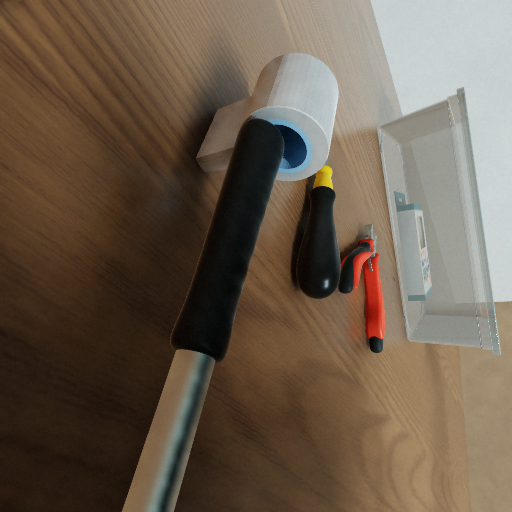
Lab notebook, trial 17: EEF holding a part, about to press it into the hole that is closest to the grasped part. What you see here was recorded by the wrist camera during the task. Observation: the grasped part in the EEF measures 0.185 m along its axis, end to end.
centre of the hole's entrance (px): (282,148)
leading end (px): (263,135)
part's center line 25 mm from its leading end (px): (248,184)
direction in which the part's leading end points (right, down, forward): [0.22, -0.84, 0.50]
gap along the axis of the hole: 1 mm
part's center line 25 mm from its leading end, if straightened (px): (248,183)
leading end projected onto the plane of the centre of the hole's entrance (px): (264,134)

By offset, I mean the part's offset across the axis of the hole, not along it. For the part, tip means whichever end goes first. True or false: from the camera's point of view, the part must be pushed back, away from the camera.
True

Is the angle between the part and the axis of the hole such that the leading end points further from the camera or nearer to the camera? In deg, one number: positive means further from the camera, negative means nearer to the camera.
-1.3
